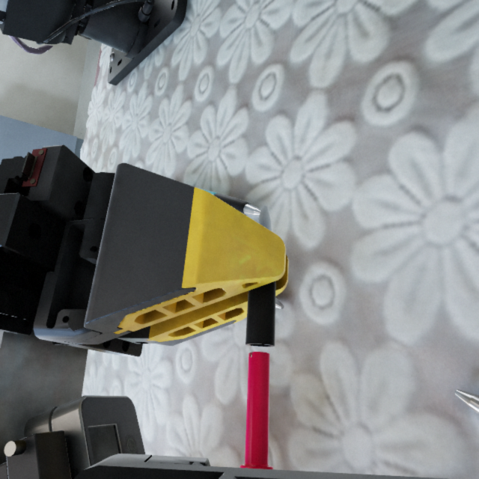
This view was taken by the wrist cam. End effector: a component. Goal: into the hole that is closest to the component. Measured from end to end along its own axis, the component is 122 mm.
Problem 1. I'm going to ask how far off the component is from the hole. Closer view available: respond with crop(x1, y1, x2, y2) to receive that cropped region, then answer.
crop(200, 290, 330, 420)
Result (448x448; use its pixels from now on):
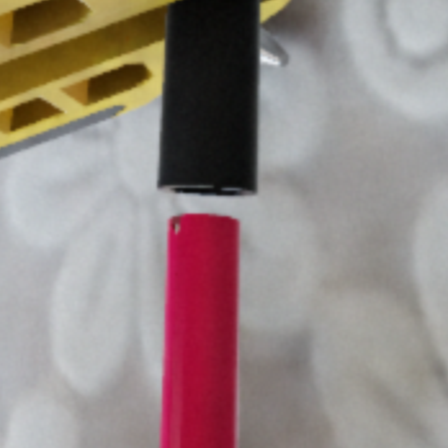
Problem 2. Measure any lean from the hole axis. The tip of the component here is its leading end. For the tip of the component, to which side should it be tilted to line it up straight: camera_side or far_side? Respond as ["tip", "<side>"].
["tip", "camera_side"]
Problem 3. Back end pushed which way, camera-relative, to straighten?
Away from the camera.
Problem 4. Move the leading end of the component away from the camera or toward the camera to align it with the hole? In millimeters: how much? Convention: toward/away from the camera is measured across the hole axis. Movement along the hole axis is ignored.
Unclear from this view: somewhere between 8.0 mm toward and 4.0 mm away. A closer look or another angle would help.
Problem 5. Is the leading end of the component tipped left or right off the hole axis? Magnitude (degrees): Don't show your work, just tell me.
Left, 0.7°
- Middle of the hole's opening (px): (207, 191)
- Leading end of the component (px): (204, 221)
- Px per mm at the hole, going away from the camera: 1.0
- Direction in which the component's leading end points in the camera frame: [0.05, -0.89, 0.46]
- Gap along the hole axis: 3.1 mm
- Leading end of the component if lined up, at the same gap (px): (206, 221)
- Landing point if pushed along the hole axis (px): (205, 191)
